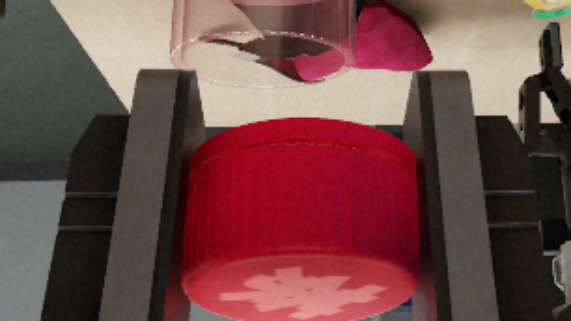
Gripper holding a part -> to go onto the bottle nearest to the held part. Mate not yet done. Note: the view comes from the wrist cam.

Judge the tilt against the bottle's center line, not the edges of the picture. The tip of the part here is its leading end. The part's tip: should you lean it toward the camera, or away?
toward

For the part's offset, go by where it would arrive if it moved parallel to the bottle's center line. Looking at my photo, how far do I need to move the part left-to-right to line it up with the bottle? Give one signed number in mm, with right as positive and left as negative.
-5.5 mm
